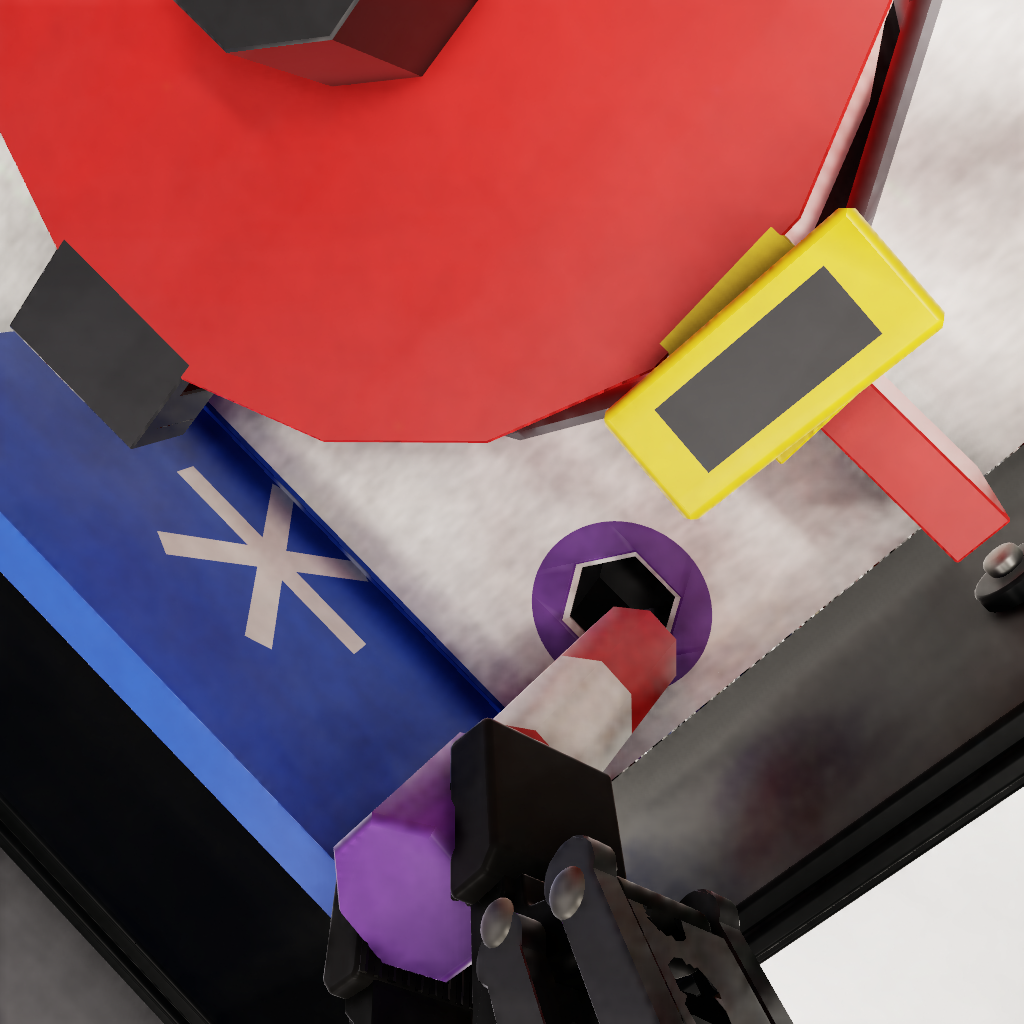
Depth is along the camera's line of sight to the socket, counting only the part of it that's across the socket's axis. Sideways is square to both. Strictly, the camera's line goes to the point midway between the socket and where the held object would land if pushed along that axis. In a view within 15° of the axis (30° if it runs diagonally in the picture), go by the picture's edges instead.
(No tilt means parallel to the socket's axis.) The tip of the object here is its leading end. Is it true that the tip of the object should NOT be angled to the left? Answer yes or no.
no
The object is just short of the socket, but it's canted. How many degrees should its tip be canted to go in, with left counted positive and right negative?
+6.8°
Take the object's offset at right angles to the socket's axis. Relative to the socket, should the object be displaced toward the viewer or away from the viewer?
Toward the viewer
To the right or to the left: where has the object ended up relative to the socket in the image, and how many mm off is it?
To the right, 6.5 mm
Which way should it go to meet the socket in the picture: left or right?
Left
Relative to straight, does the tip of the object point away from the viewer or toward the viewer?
toward
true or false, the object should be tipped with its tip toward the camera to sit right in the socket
false
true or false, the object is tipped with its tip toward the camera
true
